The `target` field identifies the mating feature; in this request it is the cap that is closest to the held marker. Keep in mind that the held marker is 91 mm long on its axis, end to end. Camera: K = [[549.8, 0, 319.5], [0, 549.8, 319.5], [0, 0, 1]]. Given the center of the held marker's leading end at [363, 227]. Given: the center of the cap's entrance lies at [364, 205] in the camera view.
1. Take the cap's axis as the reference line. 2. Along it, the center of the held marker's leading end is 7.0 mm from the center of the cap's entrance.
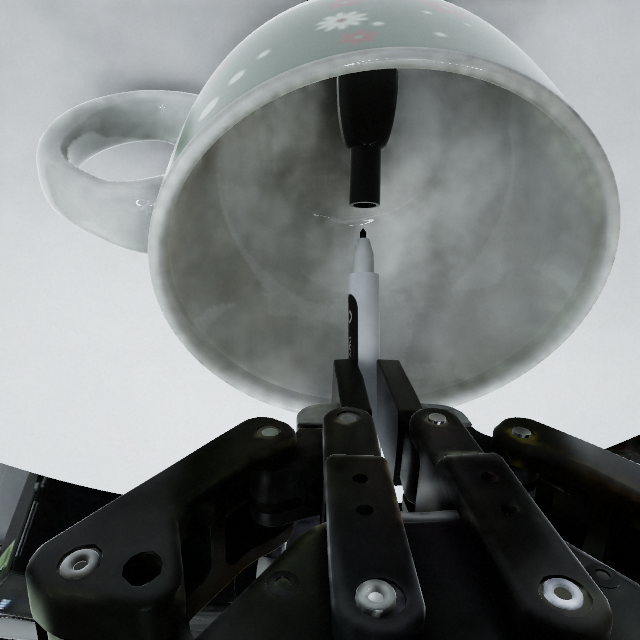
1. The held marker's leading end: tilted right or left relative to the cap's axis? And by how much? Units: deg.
left, 2°
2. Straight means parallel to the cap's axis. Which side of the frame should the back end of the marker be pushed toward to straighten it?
Left
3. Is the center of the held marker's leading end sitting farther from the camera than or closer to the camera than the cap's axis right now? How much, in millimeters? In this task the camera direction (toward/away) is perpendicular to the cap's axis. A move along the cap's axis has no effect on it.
farther, 1.7 mm
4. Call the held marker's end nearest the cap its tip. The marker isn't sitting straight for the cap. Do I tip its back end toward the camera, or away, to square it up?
Away
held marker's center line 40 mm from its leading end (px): [364, 349]
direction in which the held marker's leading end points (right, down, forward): [0.00, -0.99, 0.14]
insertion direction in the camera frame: [0.02, -1.00, 0.02]
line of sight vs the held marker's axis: 73°
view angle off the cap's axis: 77°
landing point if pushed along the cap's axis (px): [363, 206]
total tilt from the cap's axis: 7°
